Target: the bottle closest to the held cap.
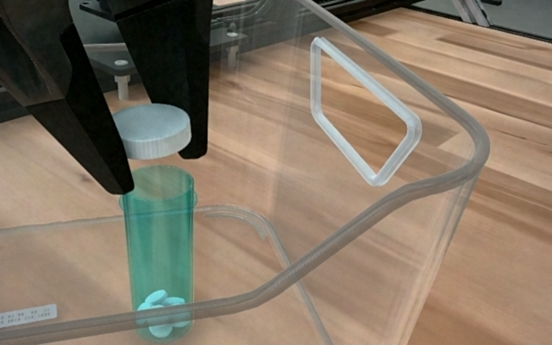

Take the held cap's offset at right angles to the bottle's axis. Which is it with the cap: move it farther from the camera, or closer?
Move it closer to the camera, 4.4 mm.

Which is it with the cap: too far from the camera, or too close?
Too far from the camera, 4.4 mm.

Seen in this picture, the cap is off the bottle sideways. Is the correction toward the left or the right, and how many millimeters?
Toward the right, 2.2 mm

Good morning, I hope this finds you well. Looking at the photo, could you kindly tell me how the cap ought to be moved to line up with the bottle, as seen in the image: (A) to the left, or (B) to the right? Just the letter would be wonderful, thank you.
B

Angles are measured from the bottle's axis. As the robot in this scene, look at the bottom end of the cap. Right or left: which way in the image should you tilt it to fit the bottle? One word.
left

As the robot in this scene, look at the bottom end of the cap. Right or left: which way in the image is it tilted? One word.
right
